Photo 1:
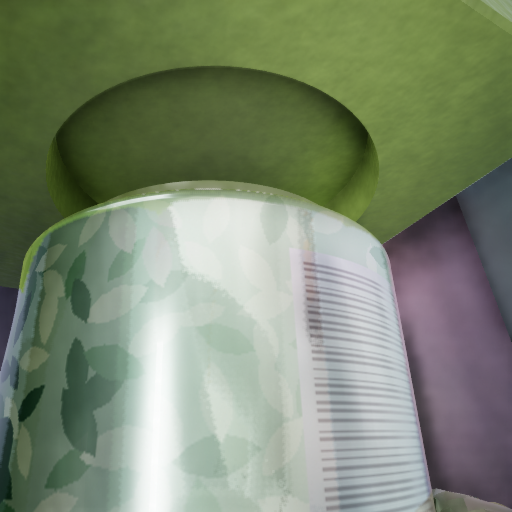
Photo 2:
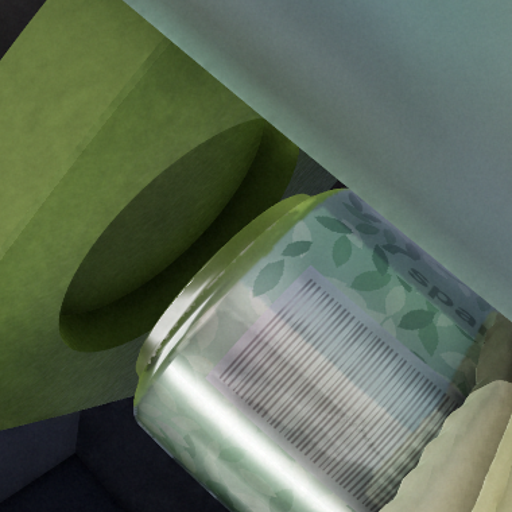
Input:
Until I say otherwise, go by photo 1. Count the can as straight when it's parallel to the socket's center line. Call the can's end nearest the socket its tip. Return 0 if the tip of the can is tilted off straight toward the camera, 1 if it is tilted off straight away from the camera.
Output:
0
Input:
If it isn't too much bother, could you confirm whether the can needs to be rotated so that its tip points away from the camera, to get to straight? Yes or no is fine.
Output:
Yes
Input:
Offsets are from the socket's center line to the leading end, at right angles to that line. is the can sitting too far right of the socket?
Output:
no
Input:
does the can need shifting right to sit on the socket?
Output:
yes
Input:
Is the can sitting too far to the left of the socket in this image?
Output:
Yes
